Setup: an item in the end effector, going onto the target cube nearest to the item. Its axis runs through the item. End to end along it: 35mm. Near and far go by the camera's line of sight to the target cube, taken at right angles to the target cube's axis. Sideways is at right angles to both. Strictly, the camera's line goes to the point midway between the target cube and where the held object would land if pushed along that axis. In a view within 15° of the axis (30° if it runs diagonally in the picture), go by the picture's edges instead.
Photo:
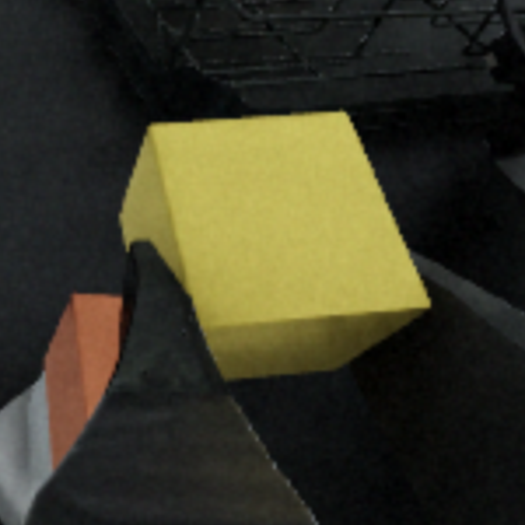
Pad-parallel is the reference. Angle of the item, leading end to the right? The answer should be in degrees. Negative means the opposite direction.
0
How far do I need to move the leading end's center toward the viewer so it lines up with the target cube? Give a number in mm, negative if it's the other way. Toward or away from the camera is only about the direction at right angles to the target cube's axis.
-0.2
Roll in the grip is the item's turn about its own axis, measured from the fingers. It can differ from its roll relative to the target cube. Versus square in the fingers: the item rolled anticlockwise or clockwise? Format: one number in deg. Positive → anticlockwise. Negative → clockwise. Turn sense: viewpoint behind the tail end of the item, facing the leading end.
+7
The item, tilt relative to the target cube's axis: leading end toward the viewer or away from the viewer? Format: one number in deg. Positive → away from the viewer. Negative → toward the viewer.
+15
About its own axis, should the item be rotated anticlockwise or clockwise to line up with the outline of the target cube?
clockwise
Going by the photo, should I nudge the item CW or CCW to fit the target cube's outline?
Nudge it 4° CW.
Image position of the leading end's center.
(220, 287)
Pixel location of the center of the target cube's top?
(151, 362)
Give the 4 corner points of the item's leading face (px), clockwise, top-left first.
(118, 215), (278, 202), (337, 370), (152, 388)
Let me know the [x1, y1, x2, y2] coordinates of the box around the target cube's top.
[71, 291, 243, 443]
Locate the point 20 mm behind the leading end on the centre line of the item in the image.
(250, 246)
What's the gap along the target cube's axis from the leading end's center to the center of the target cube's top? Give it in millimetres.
35.7 mm
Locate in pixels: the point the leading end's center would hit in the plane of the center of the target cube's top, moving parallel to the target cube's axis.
(162, 371)
